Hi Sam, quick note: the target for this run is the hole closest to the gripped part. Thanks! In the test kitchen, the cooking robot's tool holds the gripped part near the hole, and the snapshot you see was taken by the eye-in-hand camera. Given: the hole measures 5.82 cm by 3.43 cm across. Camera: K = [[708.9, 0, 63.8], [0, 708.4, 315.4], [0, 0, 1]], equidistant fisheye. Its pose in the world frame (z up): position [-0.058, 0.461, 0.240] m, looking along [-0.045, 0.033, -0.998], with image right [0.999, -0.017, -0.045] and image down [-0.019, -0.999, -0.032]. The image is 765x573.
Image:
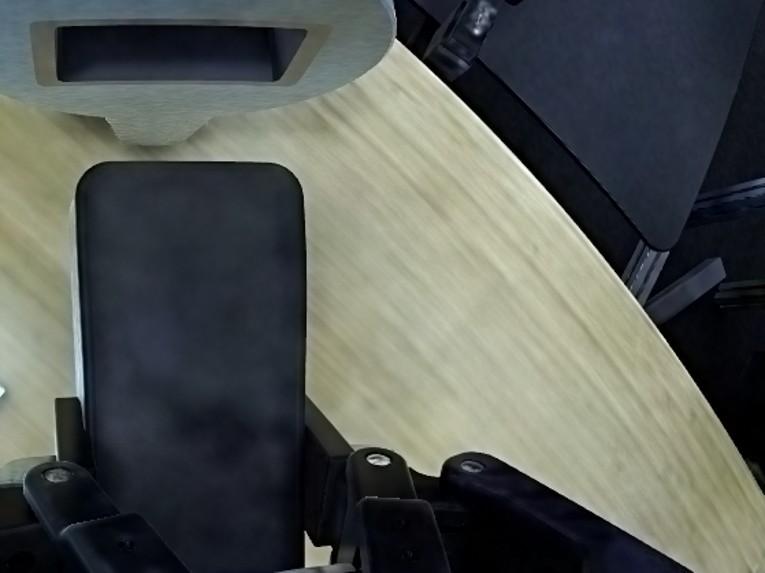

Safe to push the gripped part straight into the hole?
Not yet. Turn the gripped part 3° counterclockwise, as seen from its tail end. Move the gripped part 6.1 mm closer to the camera. Then guide it straight in.
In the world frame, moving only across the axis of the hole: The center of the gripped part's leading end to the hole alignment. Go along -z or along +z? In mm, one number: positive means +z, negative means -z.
6.1
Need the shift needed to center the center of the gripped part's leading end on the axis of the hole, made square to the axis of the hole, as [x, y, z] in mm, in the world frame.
[-0.4, 0.0, 6.1]
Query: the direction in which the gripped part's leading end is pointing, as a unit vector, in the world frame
[0.00, 1.00, -0.03]
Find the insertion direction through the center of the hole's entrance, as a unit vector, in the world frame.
[0.00, 1.00, 0.00]
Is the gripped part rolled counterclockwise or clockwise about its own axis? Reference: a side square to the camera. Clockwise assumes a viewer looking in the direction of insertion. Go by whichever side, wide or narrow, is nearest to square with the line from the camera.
Clockwise
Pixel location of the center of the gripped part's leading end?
(181, 172)
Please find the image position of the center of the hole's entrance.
(176, 55)
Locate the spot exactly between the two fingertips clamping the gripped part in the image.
(179, 427)
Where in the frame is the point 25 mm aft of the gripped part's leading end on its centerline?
(185, 276)
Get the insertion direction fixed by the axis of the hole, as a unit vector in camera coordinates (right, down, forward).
[-0.02, -1.00, 0.03]
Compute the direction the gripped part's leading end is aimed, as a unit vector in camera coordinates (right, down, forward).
[-0.01, -1.00, 0.07]
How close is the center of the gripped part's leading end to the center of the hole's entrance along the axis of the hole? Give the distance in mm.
27.5 mm
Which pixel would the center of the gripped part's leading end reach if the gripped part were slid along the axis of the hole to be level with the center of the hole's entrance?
(175, 64)
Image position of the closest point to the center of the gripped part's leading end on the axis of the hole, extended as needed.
(182, 166)
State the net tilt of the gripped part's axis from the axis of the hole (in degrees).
2
